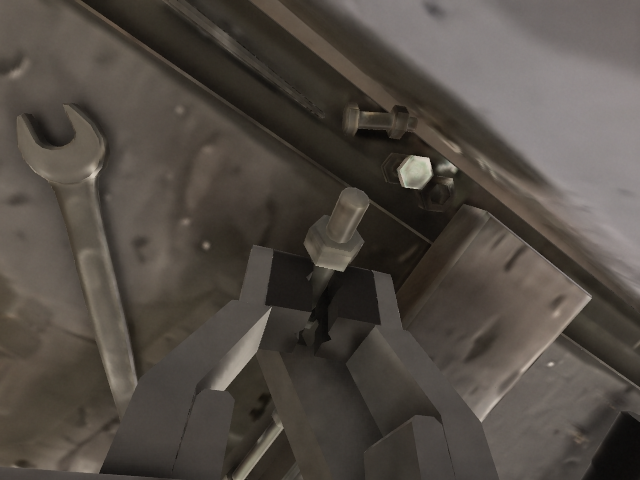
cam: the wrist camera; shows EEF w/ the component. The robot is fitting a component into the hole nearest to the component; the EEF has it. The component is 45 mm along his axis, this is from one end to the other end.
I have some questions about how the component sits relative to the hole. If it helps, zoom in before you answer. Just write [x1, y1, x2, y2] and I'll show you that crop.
[200, 180, 400, 380]
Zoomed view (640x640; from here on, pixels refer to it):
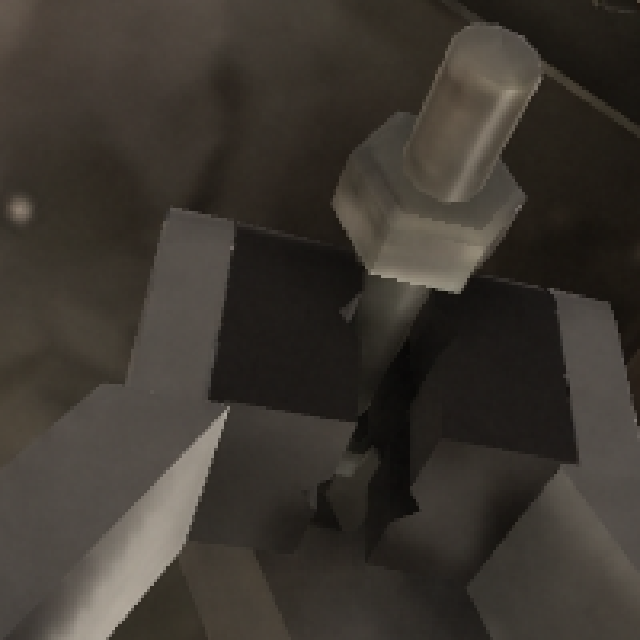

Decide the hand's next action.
Tilt the component's rear end 3° away from the viewer, pivoting on its leading end. Shift the component 2 mm to the right. Then push it straight in.

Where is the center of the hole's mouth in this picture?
[323, 470]

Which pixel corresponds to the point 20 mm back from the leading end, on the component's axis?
[383, 290]

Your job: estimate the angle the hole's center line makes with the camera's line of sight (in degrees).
33

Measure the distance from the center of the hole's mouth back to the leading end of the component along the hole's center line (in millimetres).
7

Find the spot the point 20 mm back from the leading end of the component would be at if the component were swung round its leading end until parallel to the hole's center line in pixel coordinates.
[383, 278]

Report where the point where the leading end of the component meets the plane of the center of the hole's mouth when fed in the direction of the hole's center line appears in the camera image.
[302, 459]
